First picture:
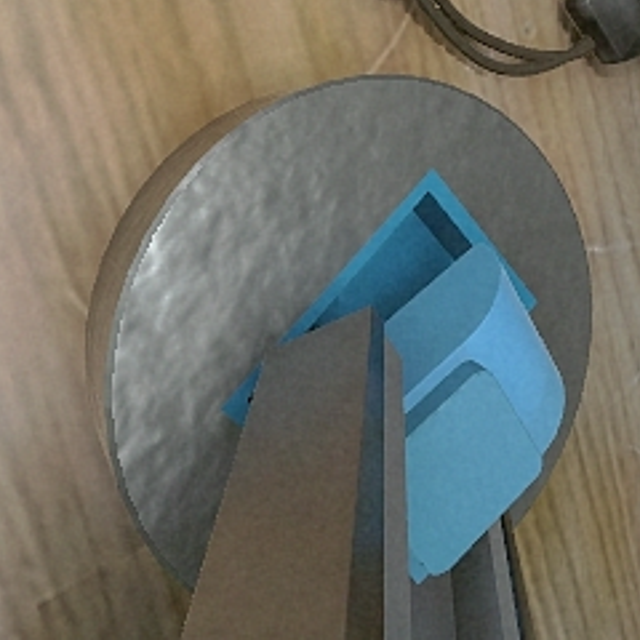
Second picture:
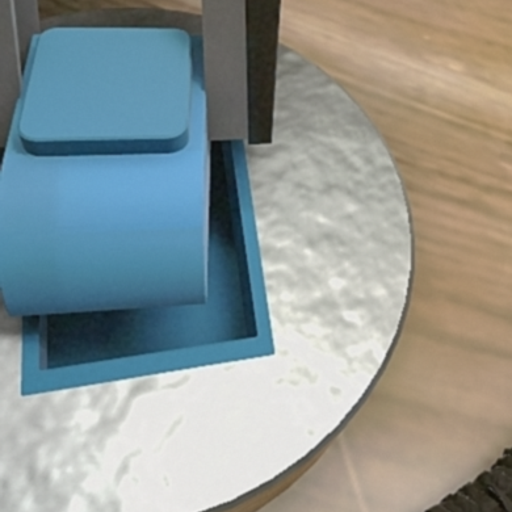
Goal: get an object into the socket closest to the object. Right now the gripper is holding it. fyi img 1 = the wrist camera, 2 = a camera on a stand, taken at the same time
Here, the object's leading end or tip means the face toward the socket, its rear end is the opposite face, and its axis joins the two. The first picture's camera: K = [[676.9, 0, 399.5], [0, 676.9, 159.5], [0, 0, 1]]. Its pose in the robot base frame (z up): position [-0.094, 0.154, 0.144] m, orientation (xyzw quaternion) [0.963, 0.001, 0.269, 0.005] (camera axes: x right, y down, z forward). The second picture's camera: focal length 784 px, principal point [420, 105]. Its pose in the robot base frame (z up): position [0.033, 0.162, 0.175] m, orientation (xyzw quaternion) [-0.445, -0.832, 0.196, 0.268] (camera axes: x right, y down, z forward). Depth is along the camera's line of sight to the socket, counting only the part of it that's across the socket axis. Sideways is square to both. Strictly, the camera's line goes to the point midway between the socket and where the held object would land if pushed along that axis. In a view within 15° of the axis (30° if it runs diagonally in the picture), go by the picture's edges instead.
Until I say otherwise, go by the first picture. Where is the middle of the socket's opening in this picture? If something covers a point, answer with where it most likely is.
[400, 347]
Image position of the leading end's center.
[424, 376]
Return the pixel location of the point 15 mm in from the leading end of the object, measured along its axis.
[467, 414]
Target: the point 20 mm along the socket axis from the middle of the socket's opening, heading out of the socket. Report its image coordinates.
[459, 375]
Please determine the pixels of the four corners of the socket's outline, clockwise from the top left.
[428, 190], [521, 306], [371, 512], [246, 400]
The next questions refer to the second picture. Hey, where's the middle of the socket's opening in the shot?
[144, 219]
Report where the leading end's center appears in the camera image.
[122, 195]
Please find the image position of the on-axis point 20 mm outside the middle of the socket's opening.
[144, 168]
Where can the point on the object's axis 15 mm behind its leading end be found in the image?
[112, 145]
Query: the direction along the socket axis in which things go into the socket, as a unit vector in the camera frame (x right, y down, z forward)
[-0.27, 0.56, 0.78]
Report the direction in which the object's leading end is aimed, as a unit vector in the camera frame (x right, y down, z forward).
[-0.16, 0.66, 0.73]
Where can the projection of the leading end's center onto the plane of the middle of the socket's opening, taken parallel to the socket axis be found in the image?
[123, 212]
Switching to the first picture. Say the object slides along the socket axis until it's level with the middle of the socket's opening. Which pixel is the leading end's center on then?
[405, 367]
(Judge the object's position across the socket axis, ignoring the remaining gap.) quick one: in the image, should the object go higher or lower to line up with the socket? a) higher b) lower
a
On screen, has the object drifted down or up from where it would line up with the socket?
Down
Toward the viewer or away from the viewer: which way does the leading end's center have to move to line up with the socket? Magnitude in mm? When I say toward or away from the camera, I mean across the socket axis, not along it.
3.0 mm toward
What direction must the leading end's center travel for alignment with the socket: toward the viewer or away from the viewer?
toward
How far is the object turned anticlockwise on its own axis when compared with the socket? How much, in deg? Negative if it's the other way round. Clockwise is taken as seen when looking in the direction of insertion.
-7.0
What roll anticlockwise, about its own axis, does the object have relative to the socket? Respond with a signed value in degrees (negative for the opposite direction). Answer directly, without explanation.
-7.0
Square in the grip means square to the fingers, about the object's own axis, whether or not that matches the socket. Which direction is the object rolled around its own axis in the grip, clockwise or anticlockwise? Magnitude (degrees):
1.0° clockwise
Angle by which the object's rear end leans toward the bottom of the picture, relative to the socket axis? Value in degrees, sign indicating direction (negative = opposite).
8.7
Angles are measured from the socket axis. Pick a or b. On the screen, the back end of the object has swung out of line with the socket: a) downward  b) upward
a
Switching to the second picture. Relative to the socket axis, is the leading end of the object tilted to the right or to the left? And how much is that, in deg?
5.1° right
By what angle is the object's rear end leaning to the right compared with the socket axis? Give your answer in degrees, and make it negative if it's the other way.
-5.1
